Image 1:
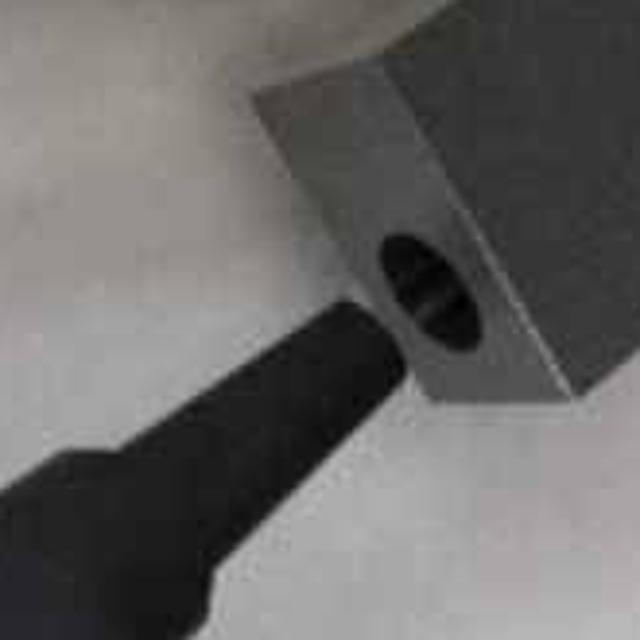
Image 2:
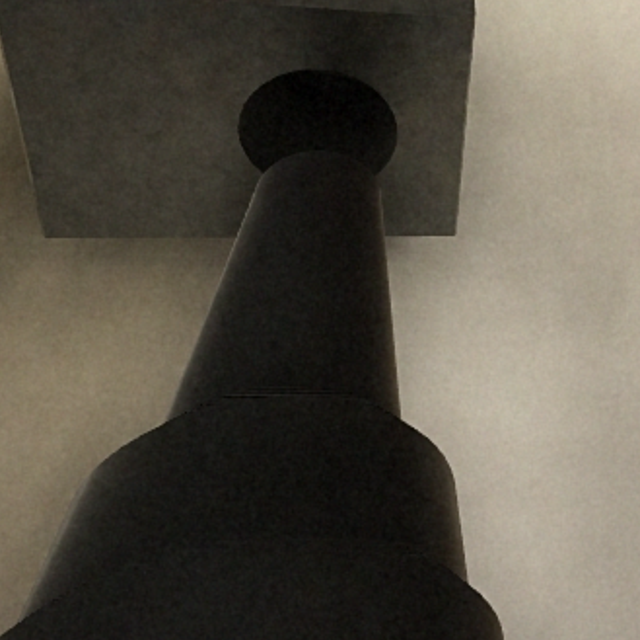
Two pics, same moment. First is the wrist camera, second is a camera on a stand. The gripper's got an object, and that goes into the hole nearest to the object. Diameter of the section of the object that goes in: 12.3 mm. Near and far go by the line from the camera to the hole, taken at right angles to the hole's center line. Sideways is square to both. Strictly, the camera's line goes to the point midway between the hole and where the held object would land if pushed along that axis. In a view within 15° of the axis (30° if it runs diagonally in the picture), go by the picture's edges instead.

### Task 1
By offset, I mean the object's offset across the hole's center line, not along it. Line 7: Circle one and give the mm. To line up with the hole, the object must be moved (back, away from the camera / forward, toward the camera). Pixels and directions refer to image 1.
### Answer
Forward, toward the camera, 1.8 mm
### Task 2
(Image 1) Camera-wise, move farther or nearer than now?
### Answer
Nearer
